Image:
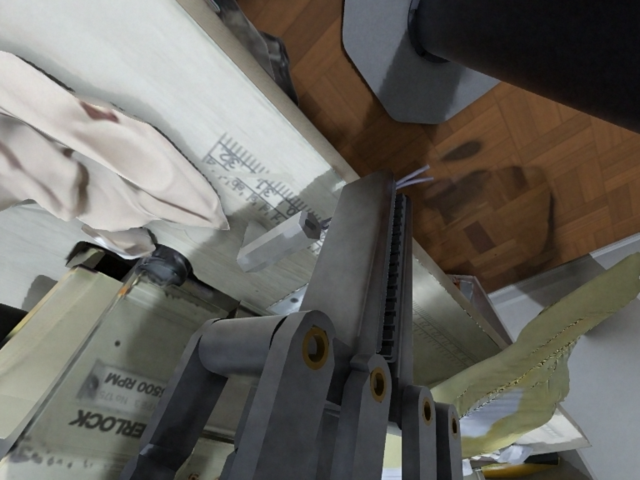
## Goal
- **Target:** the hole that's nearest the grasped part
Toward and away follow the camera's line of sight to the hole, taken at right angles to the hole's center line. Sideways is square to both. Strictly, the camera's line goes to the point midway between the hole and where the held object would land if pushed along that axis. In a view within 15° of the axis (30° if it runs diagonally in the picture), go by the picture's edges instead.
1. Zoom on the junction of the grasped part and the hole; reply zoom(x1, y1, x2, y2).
zoom(250, 180, 350, 280)
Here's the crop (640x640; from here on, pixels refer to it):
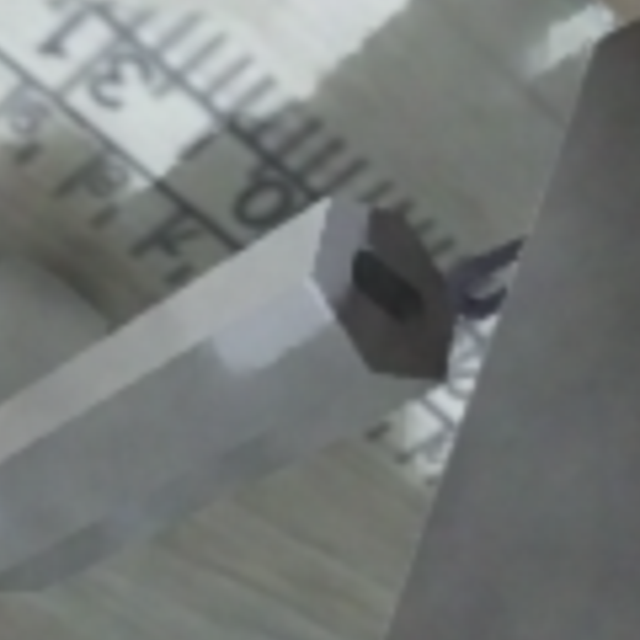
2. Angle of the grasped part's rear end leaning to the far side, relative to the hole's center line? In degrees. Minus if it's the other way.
7
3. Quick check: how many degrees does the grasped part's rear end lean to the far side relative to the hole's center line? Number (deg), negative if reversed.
7
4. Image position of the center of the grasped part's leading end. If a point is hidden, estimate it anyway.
[452, 305]
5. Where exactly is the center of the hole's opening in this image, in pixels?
[388, 290]
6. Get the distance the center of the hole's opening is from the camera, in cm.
12.2 cm
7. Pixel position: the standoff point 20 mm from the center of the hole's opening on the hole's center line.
[603, 167]
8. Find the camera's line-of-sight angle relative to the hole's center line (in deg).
54
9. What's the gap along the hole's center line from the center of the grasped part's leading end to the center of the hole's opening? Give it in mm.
4 mm
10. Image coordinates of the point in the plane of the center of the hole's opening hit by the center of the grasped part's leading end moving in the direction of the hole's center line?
[412, 327]
